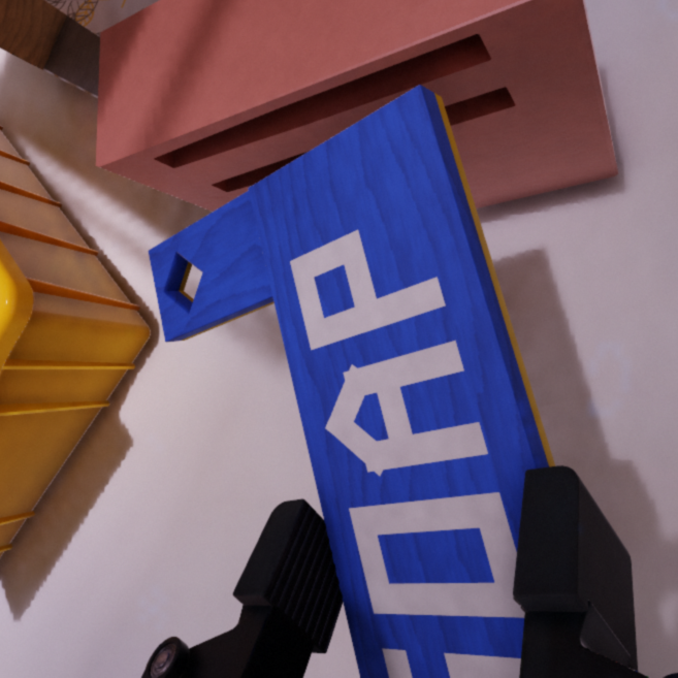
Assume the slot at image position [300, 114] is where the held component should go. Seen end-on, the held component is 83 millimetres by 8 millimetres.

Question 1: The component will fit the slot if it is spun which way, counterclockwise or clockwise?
clockwise
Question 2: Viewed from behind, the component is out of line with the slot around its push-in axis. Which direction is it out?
Counterclockwise
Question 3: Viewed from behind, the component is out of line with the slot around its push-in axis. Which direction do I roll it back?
Clockwise
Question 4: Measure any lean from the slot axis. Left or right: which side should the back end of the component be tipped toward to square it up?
Left
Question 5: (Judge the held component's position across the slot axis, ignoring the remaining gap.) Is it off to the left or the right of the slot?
left
